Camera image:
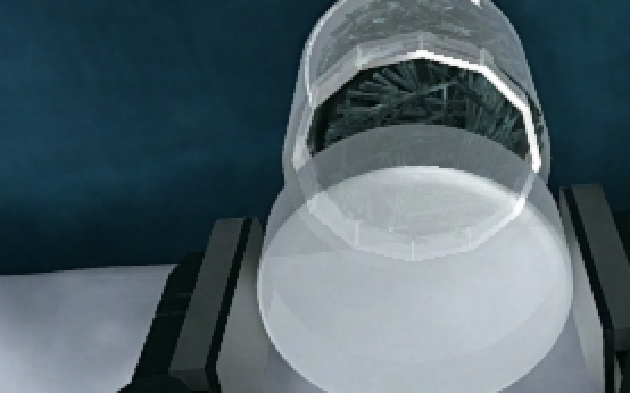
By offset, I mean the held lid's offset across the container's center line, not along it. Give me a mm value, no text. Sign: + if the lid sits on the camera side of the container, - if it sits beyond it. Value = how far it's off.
-9.1
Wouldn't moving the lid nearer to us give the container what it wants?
Yes
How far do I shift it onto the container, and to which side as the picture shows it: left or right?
1.1 mm to the right
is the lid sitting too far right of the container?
no
